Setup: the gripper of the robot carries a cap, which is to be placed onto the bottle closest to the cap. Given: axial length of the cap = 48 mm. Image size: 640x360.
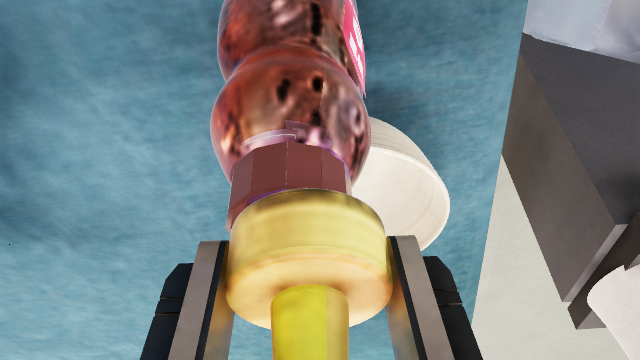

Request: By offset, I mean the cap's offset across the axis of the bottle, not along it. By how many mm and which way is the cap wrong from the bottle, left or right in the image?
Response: 4.9 mm right
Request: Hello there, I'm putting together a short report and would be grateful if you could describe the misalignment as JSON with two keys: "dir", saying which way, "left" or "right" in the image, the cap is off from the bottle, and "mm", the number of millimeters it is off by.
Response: {"dir": "right", "mm": 4.9}
